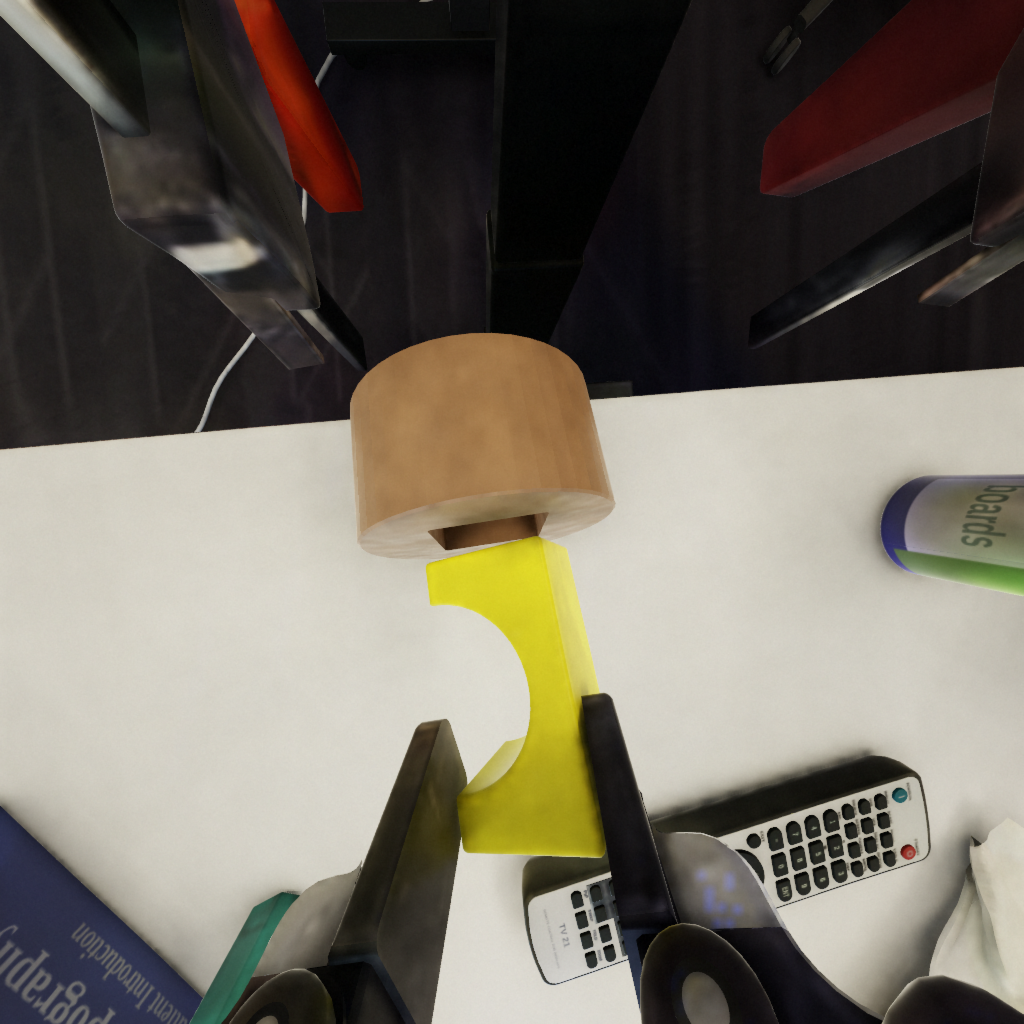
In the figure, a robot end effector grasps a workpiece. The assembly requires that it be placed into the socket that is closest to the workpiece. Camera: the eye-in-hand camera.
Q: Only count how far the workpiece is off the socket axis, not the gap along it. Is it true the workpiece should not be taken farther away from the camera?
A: No
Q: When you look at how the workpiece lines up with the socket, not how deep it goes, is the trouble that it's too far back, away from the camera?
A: No
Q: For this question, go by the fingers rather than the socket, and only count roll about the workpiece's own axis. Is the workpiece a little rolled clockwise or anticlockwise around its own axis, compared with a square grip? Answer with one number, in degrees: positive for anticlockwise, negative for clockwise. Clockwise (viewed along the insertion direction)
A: 12
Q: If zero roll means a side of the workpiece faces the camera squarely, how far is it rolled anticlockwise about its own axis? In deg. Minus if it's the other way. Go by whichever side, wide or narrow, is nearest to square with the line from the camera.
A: 21
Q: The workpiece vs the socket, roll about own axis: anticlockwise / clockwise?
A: Anticlockwise
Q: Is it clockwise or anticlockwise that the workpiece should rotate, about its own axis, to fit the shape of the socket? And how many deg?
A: 22° clockwise
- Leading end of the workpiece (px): [502, 553]
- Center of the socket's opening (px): [491, 533]
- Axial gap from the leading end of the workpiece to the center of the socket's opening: 8.4 mm
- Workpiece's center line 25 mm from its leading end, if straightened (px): [517, 652]
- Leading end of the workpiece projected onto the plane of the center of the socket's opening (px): [497, 523]
